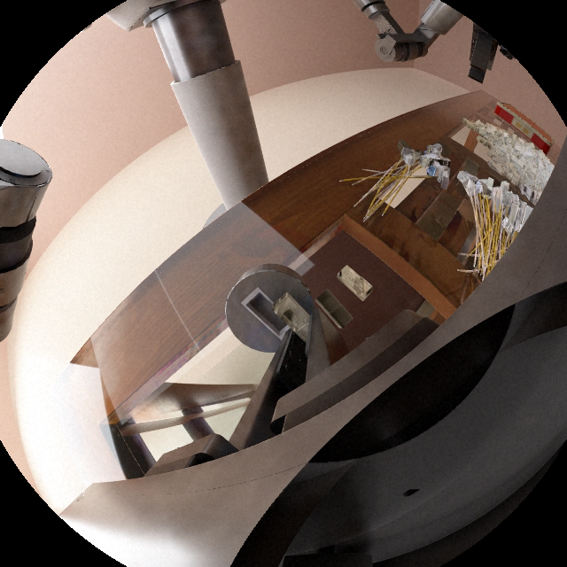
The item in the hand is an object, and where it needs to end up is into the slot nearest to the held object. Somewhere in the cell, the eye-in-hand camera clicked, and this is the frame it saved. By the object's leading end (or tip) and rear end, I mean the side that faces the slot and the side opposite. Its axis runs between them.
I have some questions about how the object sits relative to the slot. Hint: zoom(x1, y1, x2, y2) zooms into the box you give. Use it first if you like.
zoom(220, 240, 380, 400)
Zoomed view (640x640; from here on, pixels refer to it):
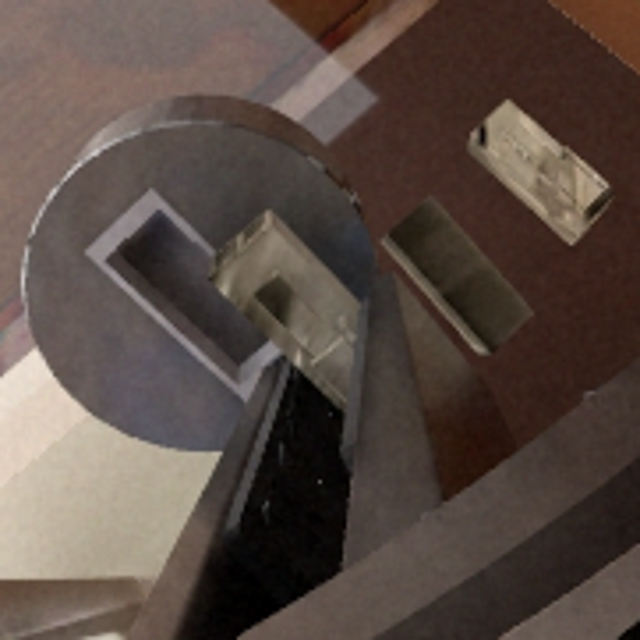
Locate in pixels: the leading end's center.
(308, 302)
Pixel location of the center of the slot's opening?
(200, 300)
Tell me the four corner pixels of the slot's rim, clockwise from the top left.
(103, 260), (159, 207), (295, 339), (238, 386)
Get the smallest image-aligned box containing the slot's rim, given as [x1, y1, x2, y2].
[103, 207, 295, 386]
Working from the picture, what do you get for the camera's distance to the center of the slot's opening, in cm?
13.4 cm
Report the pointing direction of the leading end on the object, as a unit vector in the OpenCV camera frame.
[0.00, -0.28, 0.96]
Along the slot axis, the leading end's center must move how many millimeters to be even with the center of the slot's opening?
9.8 mm
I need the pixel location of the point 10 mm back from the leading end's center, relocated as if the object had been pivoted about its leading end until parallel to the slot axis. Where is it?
(313, 334)
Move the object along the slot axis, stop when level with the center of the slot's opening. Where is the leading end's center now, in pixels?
(303, 275)
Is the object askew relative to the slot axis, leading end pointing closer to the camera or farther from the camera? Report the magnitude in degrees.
1° closer
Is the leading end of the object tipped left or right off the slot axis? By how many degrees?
0°
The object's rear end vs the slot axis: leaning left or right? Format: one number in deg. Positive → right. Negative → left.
0
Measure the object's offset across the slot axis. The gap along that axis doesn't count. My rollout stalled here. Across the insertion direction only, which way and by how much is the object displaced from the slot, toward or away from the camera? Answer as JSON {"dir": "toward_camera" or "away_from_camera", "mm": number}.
{"dir": "toward_camera", "mm": 3.7}
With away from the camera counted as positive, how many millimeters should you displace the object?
3.7 mm
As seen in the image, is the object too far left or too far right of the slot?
Too far right
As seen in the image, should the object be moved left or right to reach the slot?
Left
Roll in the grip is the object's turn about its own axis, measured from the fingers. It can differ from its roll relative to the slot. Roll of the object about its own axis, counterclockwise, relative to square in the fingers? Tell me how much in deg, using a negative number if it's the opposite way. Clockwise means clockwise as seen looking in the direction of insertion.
+1
